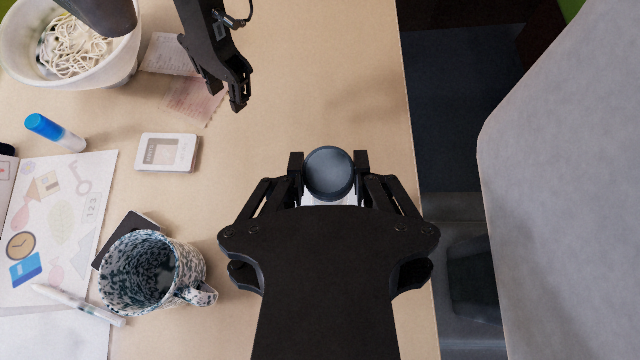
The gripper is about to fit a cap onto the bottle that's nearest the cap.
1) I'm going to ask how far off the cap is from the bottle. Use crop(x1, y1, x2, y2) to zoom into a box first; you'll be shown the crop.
crop(280, 130, 390, 240)
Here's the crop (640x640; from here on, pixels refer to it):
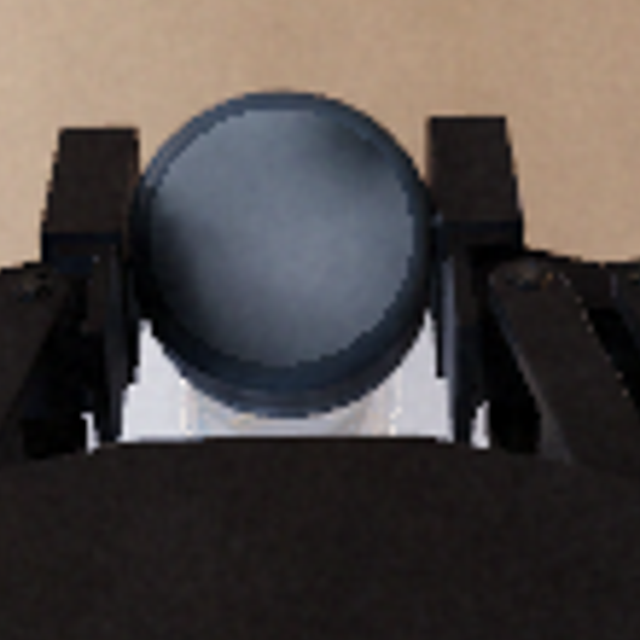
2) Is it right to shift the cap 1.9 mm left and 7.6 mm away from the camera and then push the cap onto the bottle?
Not yet. Swing the cap's top 6° away from the camera, pivoting on its lower end. Then make that move, and slide it straight on.
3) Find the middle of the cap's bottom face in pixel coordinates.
(286, 274)
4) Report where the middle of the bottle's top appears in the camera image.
(281, 362)
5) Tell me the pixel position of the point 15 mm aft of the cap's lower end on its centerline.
(280, 241)
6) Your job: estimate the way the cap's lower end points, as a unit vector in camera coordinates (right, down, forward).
[0.07, 0.21, 0.98]
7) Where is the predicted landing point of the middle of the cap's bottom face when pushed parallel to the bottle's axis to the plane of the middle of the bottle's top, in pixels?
(301, 414)
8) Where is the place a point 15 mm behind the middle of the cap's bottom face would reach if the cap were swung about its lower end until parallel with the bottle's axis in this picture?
(280, 225)
